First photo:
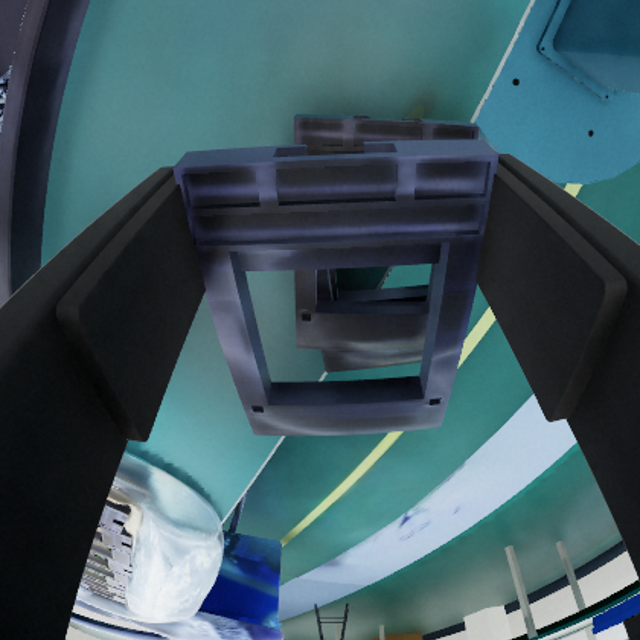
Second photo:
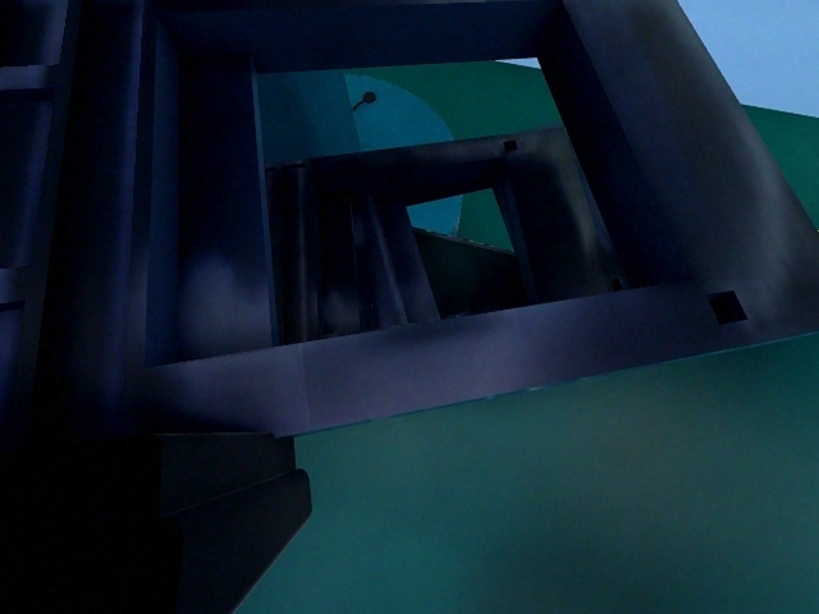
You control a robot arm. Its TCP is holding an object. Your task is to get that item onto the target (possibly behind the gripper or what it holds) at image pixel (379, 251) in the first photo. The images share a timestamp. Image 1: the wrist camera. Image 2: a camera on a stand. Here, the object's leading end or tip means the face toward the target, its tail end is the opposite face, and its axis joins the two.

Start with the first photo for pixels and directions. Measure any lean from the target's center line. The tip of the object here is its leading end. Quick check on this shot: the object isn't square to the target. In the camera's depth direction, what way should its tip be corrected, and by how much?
Away from the camera, 7°
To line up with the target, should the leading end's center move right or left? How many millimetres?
Right, 11.4 mm
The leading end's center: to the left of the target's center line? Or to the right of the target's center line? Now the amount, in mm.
Left, 11.4 mm
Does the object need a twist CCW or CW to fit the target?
It needs a 4° twist CW.
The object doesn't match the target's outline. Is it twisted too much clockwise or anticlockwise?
anticlockwise
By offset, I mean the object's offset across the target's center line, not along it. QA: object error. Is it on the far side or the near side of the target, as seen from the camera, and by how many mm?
Near side, 5.0 mm
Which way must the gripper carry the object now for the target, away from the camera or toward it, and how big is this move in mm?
Away from the camera, 5.0 mm.
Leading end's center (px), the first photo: [342, 316]
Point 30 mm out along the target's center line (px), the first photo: [391, 308]
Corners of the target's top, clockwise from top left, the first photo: [292, 116], [480, 125], [441, 349], [295, 349]
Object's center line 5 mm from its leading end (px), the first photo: [343, 332]
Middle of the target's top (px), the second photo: [418, 240]
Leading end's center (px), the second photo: [400, 185]
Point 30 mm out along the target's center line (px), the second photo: [414, 145]
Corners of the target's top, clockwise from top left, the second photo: [244, 165], [565, 125], [628, 330], [240, 378]
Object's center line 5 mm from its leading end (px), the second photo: [403, 155]
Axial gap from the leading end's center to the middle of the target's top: 37.5 mm
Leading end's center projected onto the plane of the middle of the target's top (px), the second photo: [411, 291]
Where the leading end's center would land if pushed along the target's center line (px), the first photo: [340, 241]
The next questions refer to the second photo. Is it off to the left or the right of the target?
left
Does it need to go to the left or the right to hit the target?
right
